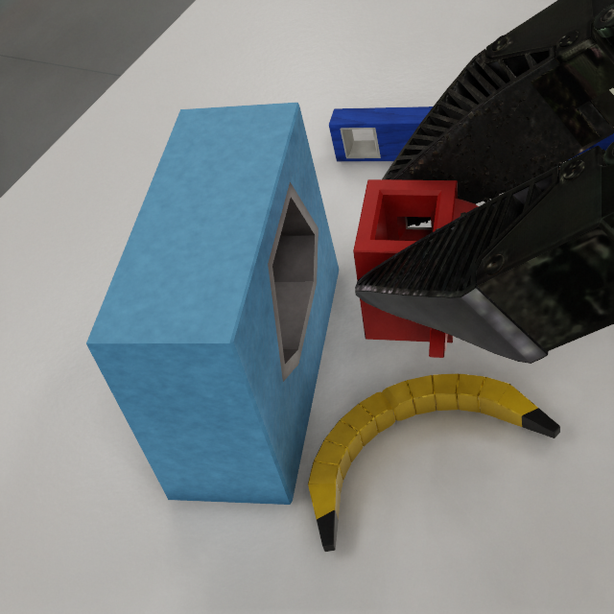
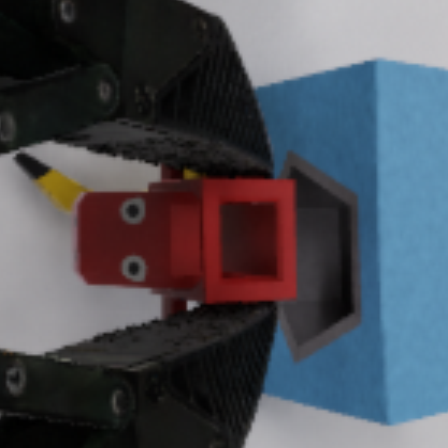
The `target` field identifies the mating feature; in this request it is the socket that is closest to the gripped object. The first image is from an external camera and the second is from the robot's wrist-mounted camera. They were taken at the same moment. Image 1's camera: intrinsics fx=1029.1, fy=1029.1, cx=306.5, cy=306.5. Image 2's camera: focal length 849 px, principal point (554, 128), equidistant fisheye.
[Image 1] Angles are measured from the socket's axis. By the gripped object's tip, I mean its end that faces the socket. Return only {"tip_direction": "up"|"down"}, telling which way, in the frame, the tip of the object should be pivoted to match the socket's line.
{"tip_direction": "down"}

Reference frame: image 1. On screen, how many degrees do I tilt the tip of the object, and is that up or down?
3°, down

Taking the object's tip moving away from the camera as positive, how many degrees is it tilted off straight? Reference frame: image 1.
-2°

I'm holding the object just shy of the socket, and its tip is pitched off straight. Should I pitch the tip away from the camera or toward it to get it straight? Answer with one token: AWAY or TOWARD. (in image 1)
AWAY

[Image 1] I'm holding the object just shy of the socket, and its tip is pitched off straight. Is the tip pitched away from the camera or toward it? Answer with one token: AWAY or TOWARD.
TOWARD

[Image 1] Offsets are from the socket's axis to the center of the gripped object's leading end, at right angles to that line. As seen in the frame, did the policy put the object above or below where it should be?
Above

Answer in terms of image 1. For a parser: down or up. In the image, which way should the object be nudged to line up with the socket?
down

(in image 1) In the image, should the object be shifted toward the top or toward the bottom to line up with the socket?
Toward the bottom

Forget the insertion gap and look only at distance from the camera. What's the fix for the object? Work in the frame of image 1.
Move it away from the camera.
